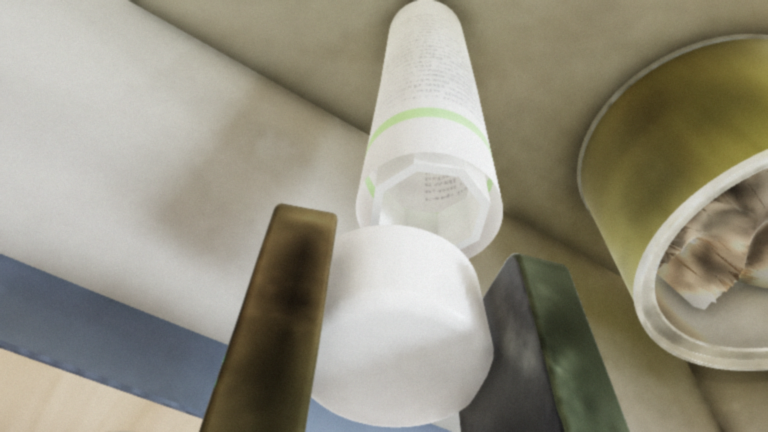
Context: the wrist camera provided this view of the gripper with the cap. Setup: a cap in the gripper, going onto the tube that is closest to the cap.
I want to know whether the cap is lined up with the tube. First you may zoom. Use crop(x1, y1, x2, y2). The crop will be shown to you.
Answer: crop(180, 22, 590, 432)
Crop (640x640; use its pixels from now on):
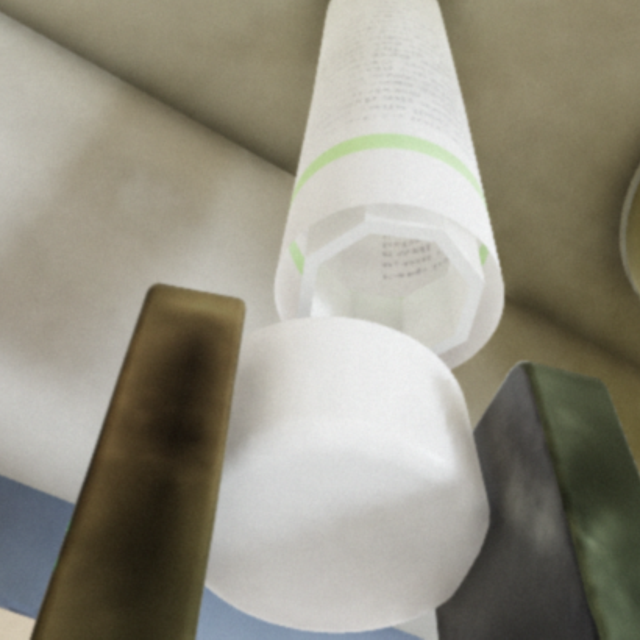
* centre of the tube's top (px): (388, 300)
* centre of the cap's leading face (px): (331, 423)
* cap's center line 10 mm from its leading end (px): (332, 508)
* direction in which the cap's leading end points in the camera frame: [0.01, -0.55, 0.84]
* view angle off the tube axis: 37°
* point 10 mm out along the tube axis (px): (390, 365)
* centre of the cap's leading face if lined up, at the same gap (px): (391, 397)
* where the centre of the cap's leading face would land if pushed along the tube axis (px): (337, 325)
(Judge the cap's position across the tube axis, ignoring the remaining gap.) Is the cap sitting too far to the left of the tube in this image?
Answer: Yes
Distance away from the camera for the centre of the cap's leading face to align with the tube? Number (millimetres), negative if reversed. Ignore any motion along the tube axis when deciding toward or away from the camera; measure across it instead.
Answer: -3.4
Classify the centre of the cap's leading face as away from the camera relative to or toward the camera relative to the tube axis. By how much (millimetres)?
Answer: away, 3.4 mm
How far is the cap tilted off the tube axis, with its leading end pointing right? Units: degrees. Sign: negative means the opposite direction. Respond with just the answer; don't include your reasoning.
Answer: -3
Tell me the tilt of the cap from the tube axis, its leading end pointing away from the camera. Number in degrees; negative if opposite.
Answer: 4
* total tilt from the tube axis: 5°
